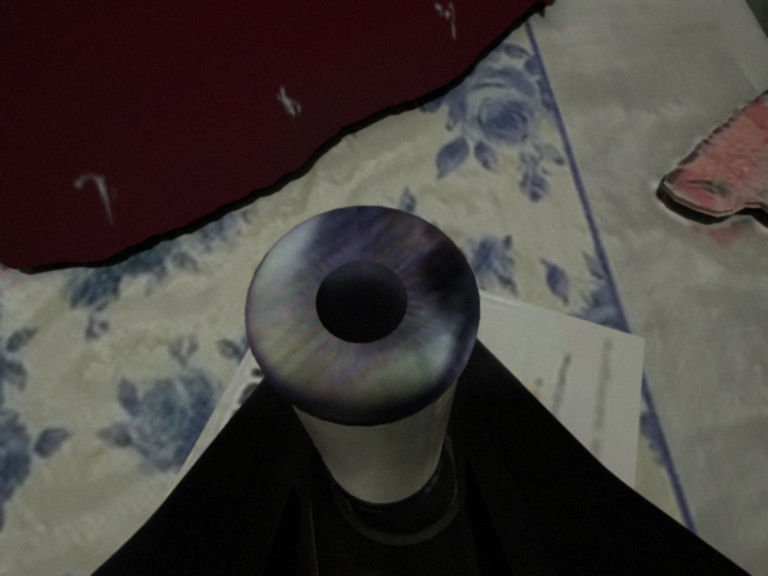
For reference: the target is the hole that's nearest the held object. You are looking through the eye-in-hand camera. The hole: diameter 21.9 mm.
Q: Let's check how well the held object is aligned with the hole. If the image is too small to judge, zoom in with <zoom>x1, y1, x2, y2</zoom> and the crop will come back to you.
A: <zoom>240, 230, 580, 570</zoom>
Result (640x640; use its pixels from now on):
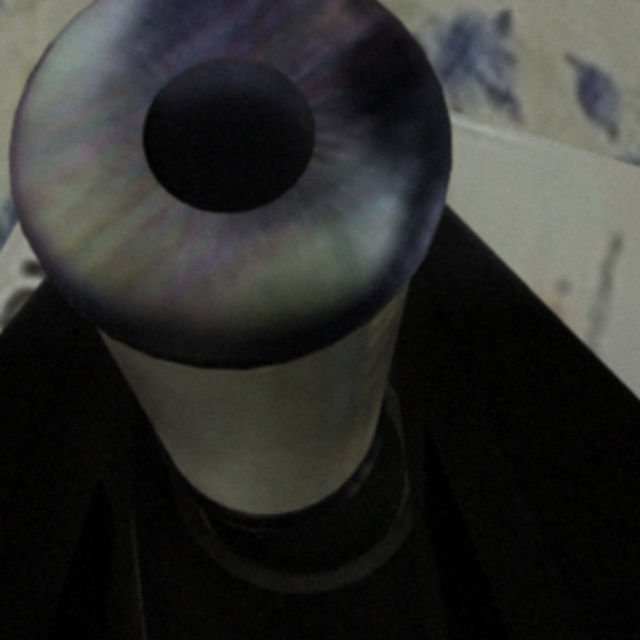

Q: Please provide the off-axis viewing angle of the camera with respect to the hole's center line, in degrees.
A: 8 degrees

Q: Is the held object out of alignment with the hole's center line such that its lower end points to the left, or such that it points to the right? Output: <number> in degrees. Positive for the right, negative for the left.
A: 0

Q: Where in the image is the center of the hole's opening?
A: [299, 451]

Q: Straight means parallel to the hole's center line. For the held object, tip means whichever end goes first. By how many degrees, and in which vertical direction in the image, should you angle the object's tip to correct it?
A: 2° up

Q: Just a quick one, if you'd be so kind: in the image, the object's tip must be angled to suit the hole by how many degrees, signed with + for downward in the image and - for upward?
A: -2°

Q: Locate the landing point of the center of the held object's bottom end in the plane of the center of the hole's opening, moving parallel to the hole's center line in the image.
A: [272, 427]

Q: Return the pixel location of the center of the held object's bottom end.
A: [270, 413]

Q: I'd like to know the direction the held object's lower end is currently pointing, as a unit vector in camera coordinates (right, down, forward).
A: [0.03, 0.45, 0.89]

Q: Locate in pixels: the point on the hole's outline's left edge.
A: [184, 451]

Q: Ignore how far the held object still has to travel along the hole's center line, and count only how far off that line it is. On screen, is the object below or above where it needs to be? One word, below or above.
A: above

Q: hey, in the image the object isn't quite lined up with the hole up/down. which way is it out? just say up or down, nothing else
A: up

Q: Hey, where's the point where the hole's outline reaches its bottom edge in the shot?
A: [300, 574]

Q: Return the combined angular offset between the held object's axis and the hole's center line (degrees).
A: 2 degrees
